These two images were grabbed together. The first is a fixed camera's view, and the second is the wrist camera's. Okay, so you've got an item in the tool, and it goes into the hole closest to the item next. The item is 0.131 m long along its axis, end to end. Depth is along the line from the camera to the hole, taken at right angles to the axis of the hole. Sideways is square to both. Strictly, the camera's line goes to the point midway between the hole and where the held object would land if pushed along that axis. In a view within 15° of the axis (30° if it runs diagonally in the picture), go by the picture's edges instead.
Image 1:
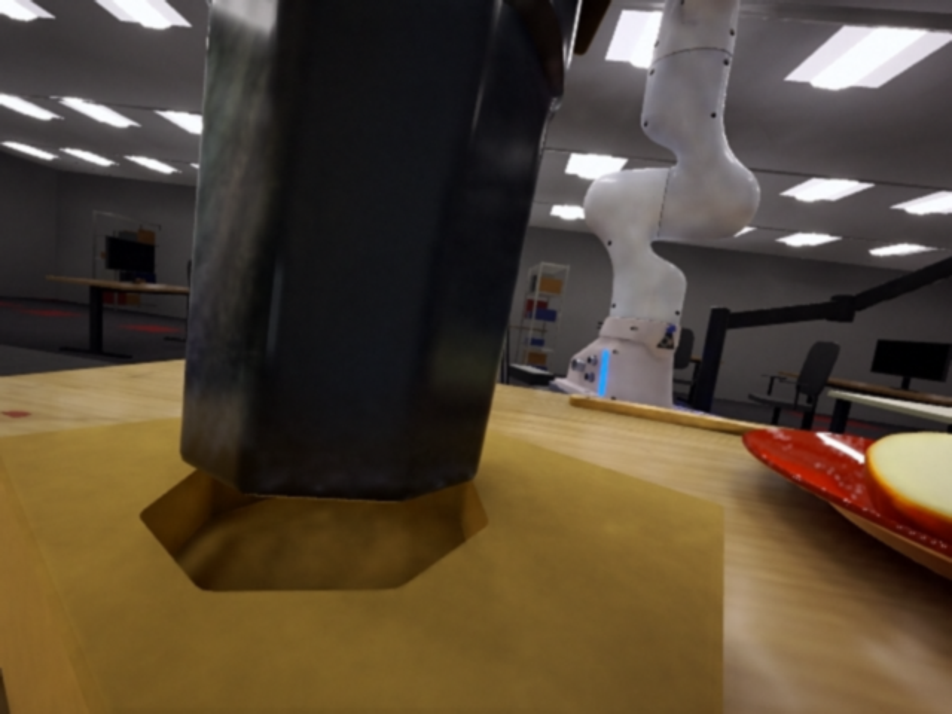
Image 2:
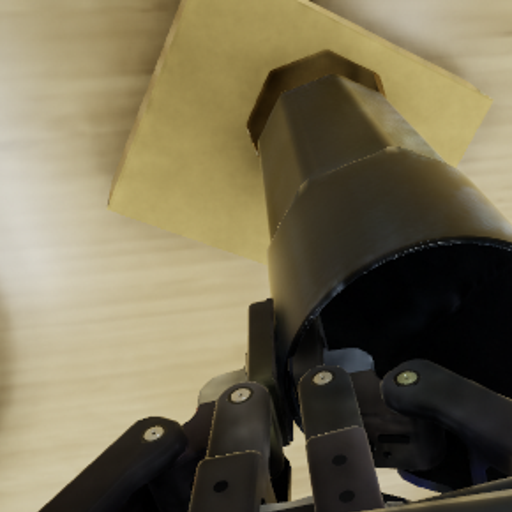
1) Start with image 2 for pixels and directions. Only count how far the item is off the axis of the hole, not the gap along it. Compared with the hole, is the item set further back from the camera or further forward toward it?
Further back
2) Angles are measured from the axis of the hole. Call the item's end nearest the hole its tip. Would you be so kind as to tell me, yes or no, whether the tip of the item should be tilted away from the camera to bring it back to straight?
Yes
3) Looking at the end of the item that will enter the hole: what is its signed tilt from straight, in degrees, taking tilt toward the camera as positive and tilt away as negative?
8°
